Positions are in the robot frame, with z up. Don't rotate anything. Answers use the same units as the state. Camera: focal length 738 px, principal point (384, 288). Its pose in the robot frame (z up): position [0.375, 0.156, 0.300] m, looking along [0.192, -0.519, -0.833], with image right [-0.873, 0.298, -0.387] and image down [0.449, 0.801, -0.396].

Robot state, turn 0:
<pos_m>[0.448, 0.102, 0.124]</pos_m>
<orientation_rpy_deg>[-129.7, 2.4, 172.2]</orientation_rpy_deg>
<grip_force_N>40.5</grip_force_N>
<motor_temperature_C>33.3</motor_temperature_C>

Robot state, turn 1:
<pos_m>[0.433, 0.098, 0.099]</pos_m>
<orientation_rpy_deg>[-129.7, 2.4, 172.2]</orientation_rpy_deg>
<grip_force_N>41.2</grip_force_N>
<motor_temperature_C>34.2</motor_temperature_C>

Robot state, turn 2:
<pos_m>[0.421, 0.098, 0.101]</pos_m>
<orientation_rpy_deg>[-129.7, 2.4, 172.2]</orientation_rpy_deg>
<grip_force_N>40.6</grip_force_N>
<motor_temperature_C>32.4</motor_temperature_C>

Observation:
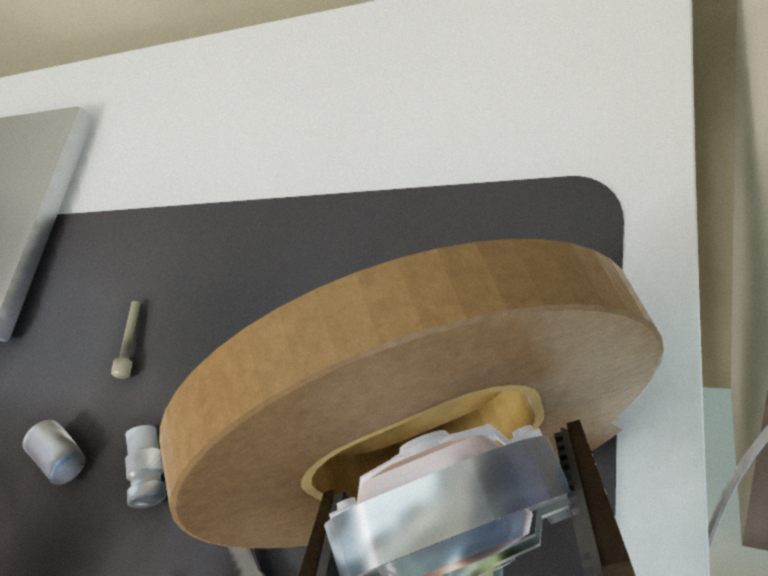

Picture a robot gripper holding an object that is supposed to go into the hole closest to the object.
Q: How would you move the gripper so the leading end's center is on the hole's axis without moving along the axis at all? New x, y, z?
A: [0.425, 0.098, 0.086]

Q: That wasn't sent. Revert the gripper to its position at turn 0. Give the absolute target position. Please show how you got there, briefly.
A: Now at [0.421, 0.098, 0.101]
Move by [0.027, 0.004, 0.023]
x: 0.421 + 0.027 = 0.448
y: 0.098 + 0.004 = 0.102
z: 0.101 + 0.023 = 0.124
Answer: [0.448, 0.102, 0.124]
